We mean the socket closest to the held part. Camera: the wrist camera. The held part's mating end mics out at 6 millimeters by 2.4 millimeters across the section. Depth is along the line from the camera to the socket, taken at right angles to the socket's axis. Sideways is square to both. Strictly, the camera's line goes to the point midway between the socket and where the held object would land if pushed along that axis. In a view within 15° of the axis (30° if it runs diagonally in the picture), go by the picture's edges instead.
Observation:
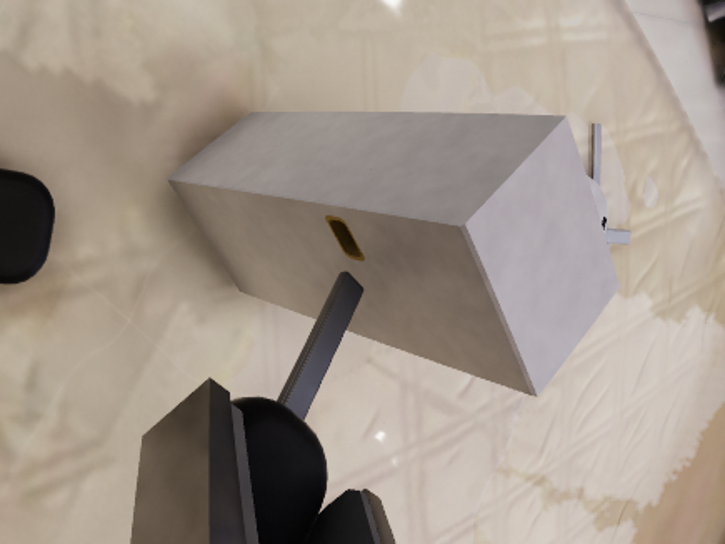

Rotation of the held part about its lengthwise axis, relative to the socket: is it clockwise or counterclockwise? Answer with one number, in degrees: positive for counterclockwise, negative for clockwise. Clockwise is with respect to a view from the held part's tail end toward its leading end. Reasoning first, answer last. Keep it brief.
Across its leading end, its midline runs from (343, 269) to (362, 289)
Matched to the socket, that would run from (344, 269) to (360, 290)
So it's rolled about 9° counterclockwise
Final answer: 9

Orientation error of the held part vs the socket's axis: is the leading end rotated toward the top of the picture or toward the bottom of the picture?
Up

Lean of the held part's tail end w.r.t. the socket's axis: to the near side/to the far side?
Near side

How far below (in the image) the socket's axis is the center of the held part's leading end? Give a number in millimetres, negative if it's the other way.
6.7

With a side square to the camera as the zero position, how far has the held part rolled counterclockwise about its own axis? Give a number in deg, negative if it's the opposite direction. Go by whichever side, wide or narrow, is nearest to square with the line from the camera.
-35

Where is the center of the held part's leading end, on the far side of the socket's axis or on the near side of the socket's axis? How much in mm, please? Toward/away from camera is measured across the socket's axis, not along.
Near side, 1.1 mm

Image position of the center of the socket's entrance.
(344, 238)

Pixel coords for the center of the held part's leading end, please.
(352, 279)

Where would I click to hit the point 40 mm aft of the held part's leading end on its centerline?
(264, 464)

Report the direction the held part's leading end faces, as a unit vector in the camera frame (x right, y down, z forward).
[0.38, -0.74, 0.56]

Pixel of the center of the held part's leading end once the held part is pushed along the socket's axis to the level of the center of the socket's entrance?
(370, 262)

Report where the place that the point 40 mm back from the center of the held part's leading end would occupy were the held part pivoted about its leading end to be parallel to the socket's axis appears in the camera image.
(199, 428)
